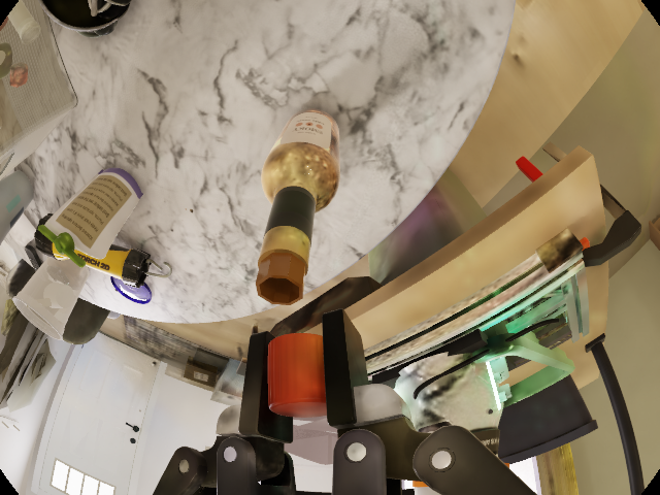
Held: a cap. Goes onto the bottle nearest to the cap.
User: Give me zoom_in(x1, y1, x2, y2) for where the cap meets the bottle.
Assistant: zoom_in(170, 260, 380, 470)
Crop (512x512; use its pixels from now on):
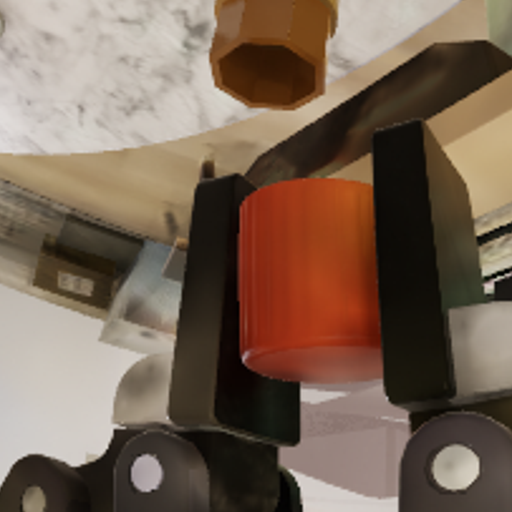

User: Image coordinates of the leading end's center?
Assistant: (325, 217)

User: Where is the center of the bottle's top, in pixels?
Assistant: (268, 76)

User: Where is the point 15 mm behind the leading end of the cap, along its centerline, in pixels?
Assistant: (325, 319)

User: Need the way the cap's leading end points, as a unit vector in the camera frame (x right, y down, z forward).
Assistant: [-0.05, -0.67, 0.74]

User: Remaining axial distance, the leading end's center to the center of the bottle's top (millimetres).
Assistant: 21.5 mm

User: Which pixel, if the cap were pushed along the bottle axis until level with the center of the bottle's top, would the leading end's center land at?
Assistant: (334, 94)

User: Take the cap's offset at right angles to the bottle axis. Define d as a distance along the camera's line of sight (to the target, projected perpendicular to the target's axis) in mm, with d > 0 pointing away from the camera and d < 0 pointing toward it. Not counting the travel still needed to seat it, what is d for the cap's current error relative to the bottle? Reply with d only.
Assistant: 2.4

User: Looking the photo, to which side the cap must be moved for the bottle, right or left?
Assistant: Left

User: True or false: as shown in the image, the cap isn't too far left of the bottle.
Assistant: True
